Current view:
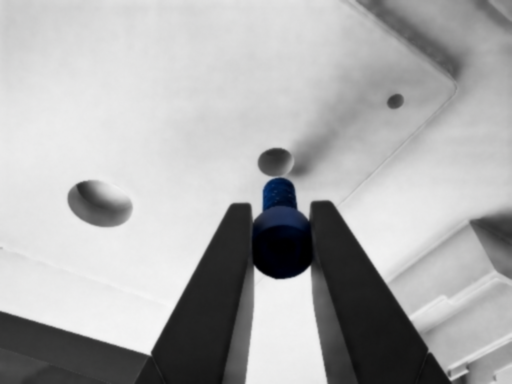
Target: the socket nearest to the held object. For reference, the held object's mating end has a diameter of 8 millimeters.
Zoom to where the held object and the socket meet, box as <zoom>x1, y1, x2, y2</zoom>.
<zoom>200, 90, 410, 300</zoom>
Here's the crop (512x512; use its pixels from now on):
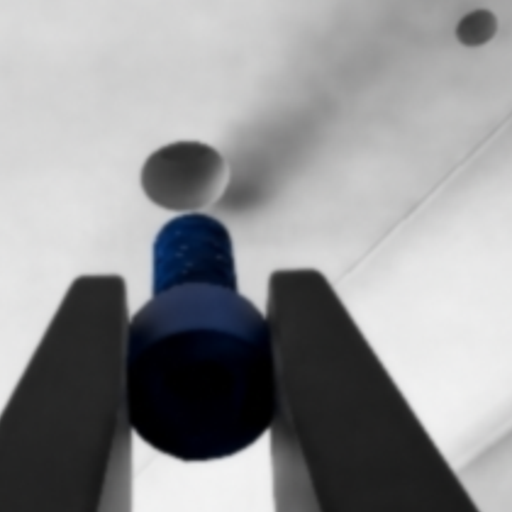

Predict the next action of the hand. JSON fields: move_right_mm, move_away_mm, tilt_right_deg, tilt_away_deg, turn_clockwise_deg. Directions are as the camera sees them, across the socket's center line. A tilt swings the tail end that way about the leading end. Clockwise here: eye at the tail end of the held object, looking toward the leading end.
{"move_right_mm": -0.2, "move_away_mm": -4.9, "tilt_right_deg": 1, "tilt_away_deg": 15, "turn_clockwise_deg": 0}
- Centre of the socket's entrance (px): (185, 177)
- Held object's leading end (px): (192, 246)
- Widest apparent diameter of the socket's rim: 86 px
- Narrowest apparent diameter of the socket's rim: 68 px
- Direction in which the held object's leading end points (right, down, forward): [0.03, -0.43, 0.90]

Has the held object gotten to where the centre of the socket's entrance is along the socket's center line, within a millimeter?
No
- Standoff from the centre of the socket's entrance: 5.4 mm
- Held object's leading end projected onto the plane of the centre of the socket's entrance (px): (190, 214)
